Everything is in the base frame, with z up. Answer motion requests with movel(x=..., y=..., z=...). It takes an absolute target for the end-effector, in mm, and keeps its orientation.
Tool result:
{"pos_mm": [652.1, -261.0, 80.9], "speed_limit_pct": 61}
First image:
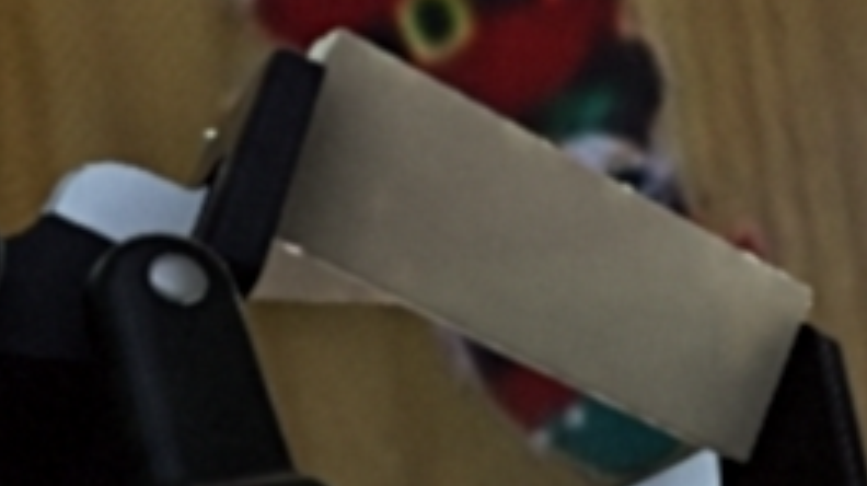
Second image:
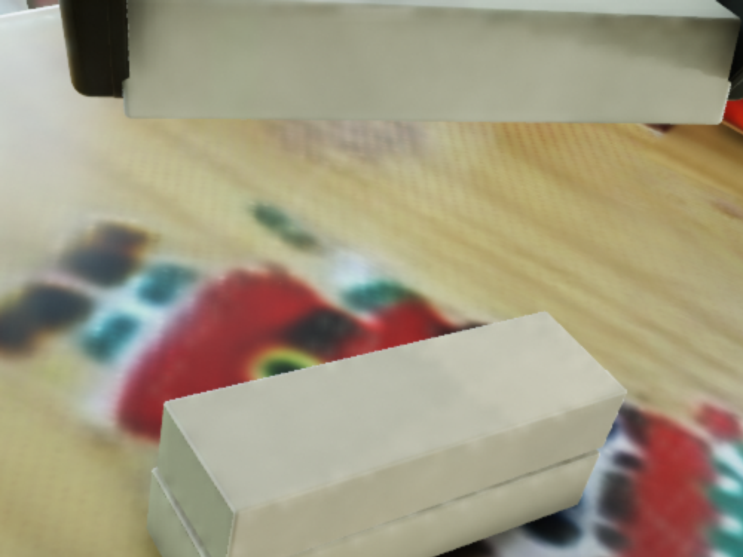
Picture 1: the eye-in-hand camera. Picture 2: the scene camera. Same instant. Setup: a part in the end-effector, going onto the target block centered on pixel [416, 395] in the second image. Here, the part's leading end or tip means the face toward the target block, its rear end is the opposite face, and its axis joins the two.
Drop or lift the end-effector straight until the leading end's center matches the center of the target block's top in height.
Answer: movel(x=652.1, y=-261.0, z=29.2)
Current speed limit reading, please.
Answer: 61%
